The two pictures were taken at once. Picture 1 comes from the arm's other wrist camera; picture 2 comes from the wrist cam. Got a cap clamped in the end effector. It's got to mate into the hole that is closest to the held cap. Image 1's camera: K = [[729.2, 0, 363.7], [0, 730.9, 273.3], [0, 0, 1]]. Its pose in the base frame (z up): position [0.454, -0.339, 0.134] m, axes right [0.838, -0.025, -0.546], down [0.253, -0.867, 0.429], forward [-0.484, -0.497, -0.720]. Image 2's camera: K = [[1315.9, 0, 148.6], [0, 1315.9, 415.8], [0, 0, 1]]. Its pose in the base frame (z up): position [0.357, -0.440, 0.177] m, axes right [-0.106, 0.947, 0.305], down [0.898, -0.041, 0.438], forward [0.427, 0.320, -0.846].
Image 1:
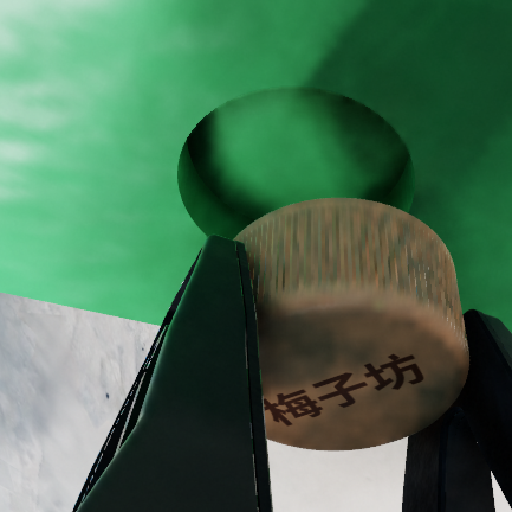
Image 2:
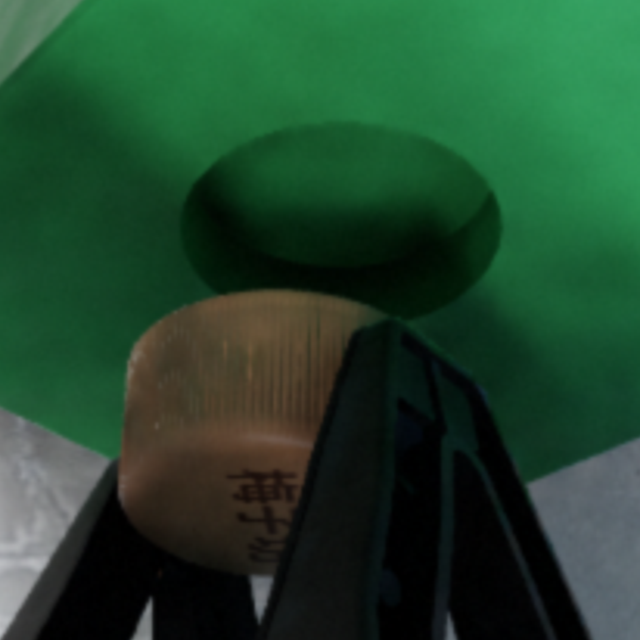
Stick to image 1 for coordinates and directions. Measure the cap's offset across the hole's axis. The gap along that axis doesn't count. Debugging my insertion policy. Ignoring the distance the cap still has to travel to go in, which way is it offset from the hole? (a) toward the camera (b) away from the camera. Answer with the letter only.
b
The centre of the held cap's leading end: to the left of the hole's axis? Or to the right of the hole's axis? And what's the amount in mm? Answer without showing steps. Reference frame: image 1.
Right, 5.4 mm
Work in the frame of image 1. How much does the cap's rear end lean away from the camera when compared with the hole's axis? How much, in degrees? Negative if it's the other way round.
-1.7
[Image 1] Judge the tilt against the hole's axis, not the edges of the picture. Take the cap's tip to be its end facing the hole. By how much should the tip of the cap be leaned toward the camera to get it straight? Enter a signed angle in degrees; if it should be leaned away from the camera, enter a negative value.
1.7°
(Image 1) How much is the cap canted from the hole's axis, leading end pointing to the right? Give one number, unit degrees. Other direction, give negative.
-0.9
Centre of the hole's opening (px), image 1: (297, 189)
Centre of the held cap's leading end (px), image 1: (336, 288)
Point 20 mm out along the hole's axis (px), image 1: (292, 299)
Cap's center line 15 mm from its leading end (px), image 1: (339, 385)
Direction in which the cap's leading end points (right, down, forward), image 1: [-0.05, -0.71, 0.70]
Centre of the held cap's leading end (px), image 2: (280, 379)
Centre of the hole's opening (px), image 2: (337, 237)
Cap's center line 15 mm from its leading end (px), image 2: (275, 515)
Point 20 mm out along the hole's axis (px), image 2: (333, 401)
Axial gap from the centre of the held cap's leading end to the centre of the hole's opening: 15.3 mm
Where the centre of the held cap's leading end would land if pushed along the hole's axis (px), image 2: (286, 258)
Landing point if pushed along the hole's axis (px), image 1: (336, 207)
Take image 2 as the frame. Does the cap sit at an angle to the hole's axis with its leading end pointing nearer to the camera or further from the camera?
Nearer
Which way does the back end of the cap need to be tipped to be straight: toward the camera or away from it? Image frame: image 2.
The back end needs to be tipped toward the camera.
